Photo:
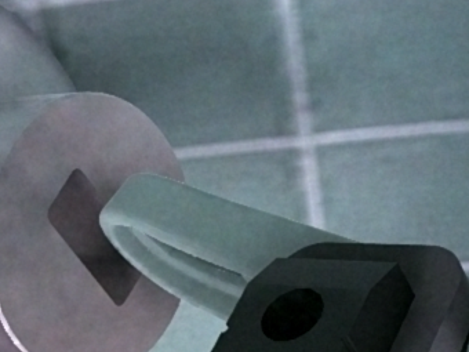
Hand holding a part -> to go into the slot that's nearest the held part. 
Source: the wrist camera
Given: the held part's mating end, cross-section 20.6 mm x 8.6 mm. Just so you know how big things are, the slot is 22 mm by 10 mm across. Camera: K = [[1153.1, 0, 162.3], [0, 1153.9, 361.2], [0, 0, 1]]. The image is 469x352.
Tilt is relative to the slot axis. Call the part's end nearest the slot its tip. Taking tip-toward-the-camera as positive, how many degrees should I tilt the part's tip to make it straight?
9 degrees
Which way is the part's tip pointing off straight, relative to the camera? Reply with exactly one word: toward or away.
away
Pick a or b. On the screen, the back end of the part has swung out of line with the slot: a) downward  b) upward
a
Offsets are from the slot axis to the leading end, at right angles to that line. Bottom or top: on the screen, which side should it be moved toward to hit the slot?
bottom
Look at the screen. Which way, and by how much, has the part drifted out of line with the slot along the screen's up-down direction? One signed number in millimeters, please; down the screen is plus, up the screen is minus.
-3 mm
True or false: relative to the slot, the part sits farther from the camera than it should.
True
